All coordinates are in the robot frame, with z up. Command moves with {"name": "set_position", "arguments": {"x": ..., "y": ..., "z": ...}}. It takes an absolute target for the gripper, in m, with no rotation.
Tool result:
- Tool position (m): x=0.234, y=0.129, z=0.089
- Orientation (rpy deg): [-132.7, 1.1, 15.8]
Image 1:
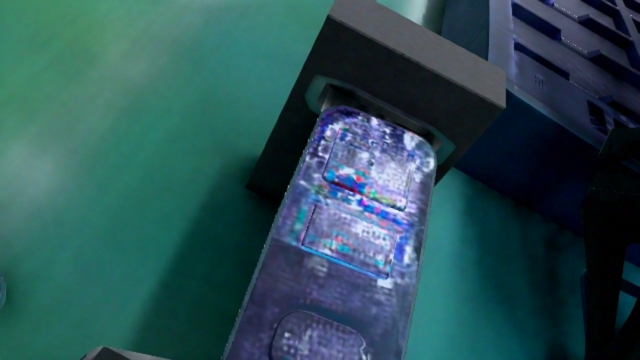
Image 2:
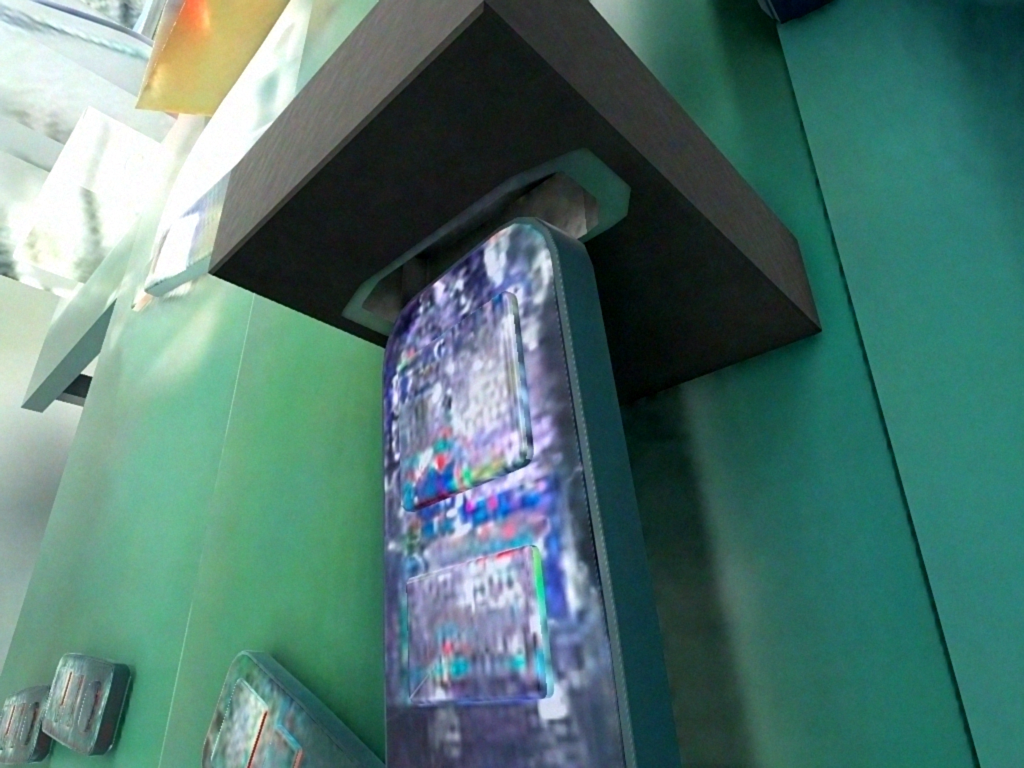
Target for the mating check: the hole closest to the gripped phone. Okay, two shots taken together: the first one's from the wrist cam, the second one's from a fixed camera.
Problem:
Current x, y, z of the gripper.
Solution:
x=0.234, y=0.129, z=0.089
